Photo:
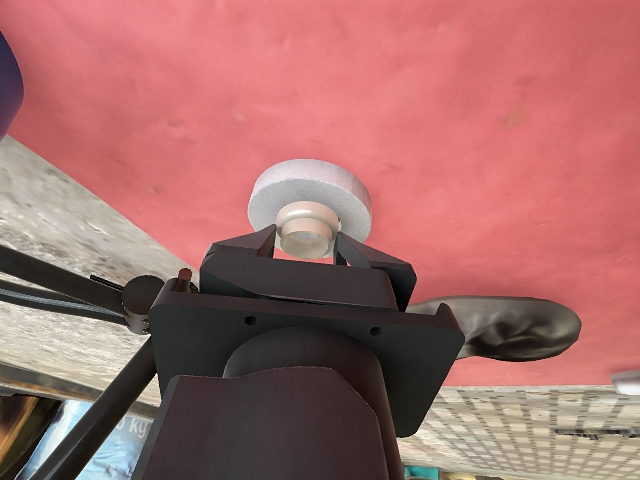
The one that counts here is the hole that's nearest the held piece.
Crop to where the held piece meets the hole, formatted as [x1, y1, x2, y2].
[240, 140, 360, 260]
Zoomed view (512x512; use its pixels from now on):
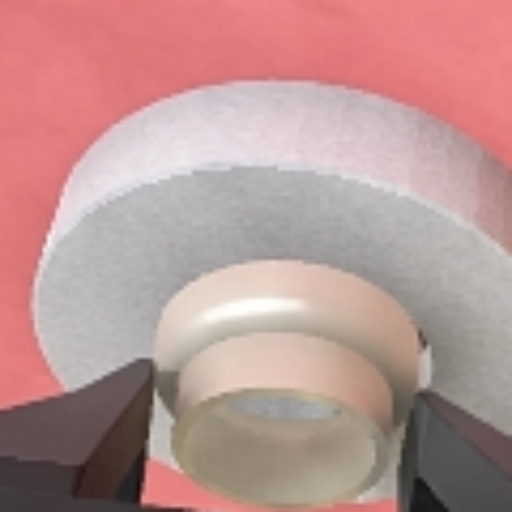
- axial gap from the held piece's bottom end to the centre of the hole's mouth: 9 mm

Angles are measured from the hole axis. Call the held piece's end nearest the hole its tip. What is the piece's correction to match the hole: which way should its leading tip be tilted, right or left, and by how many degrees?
Right, 4 degrees

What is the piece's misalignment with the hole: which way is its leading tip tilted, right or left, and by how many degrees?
Left, 4 degrees
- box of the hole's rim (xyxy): [156, 263, 432, 441]

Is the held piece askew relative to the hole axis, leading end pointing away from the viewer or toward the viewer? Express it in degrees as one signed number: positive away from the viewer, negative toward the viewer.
0

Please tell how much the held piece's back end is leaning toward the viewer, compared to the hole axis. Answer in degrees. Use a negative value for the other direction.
0
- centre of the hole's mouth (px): x=293, y=359
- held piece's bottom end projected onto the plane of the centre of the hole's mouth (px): x=296, y=303

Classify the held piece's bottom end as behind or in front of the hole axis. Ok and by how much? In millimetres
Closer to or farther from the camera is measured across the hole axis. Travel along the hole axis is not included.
13 mm in front
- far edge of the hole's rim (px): x=279, y=438
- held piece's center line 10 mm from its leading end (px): x=284, y=405
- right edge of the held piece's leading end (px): x=418, y=364
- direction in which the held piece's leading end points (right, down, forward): [0.04, -0.82, 0.58]
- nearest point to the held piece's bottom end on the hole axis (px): x=285, y=403
